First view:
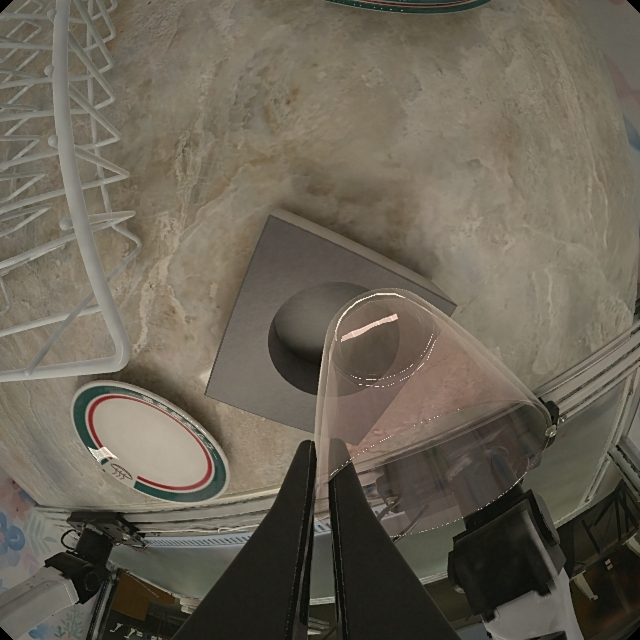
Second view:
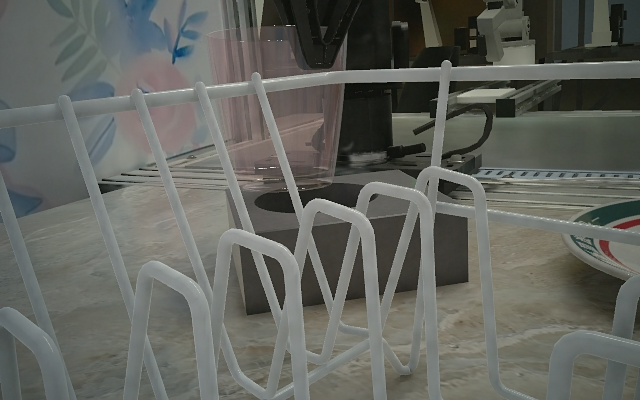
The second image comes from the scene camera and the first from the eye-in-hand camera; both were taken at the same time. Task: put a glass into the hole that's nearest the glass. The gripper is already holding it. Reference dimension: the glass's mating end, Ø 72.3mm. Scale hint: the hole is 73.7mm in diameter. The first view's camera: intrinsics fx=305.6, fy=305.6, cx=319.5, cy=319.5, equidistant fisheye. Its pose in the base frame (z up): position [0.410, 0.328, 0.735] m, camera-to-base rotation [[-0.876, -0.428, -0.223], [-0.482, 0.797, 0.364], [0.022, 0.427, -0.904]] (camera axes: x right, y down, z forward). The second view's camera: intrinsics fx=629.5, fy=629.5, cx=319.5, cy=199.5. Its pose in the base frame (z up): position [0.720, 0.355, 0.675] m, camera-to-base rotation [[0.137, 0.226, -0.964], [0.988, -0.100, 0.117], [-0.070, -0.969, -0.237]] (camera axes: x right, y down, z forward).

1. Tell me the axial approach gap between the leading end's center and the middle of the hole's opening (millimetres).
4.5 mm

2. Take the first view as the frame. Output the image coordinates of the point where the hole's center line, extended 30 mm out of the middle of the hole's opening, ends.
[338, 377]

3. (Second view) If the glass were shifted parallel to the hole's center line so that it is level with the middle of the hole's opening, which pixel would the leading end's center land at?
[284, 192]

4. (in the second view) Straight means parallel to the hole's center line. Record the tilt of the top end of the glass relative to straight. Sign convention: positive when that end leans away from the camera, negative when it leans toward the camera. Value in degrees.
5°

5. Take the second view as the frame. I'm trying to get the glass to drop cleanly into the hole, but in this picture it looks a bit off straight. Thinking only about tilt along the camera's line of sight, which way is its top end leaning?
Away from the camera

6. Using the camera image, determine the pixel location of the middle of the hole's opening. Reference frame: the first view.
[334, 345]

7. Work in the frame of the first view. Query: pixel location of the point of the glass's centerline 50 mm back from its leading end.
[409, 405]

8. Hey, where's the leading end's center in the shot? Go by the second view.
[283, 185]

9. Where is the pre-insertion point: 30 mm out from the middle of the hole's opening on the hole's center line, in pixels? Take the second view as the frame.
[312, 146]

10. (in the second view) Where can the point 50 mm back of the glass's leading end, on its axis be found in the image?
[280, 103]

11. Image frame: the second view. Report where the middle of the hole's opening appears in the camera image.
[316, 196]

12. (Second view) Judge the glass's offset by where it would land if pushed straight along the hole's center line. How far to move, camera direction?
17.5 mm toward the camera.

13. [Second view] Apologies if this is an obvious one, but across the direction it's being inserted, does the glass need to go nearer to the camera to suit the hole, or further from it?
nearer

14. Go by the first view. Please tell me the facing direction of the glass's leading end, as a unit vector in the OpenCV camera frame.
[-0.07, -0.49, 0.87]

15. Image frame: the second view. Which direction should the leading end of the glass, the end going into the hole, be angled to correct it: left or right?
right

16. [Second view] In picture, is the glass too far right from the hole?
No

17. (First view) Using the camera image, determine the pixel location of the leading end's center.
[381, 339]

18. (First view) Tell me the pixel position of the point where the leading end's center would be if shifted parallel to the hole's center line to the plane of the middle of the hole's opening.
[380, 335]

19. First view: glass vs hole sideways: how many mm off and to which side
25.9 mm, right
